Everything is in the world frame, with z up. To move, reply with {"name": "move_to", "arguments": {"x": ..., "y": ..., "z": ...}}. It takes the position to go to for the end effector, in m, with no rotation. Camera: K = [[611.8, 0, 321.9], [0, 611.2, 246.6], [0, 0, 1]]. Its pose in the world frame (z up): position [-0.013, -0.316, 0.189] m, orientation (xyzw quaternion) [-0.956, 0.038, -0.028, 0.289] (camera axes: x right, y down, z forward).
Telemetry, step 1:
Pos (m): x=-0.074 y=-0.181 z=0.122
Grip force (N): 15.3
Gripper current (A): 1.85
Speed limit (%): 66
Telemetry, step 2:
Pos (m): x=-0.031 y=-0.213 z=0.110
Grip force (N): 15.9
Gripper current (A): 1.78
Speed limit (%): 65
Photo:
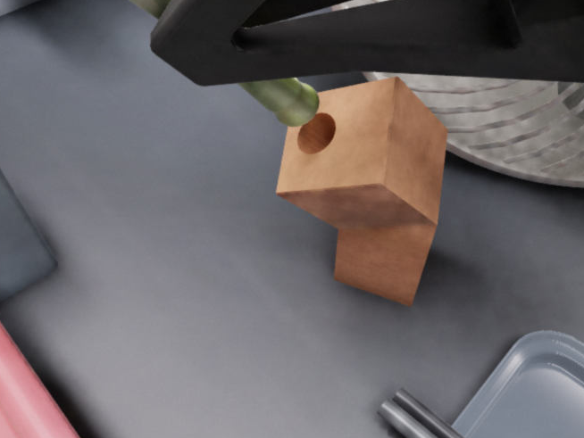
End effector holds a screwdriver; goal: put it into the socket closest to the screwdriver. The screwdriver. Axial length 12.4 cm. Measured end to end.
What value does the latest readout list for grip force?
15.9 N
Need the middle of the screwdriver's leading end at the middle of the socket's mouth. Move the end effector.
{"name": "move_to", "arguments": {"x": -0.027, "y": -0.210, "z": 0.099}}
